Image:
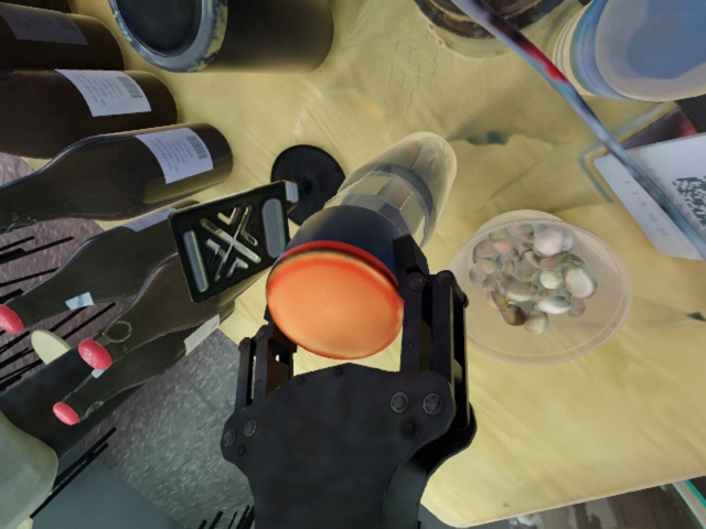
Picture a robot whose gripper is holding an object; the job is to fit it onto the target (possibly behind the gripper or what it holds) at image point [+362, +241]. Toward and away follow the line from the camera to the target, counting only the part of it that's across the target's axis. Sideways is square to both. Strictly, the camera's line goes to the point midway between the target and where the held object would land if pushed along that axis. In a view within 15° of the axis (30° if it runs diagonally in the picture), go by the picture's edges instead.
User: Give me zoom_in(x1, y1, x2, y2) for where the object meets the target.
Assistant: zoom_in(240, 120, 460, 340)
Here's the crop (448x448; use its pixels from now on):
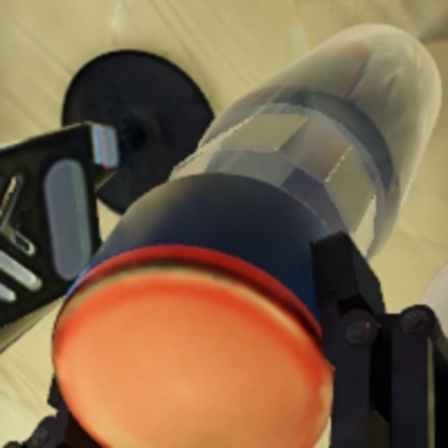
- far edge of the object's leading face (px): (168, 362)
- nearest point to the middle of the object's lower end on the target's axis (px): (235, 265)
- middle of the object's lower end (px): (226, 287)

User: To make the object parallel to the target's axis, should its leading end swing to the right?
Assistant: yes
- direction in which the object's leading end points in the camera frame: [0.20, -0.51, 0.84]
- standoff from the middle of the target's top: 11.3 mm
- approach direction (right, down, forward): [0.34, -0.45, 0.83]
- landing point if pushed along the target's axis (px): (241, 268)
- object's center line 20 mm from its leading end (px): (208, 330)
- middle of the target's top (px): (249, 247)

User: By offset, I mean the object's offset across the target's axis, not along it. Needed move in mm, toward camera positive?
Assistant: 6.8 mm

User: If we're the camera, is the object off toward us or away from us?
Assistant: away from us
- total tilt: 8 degrees
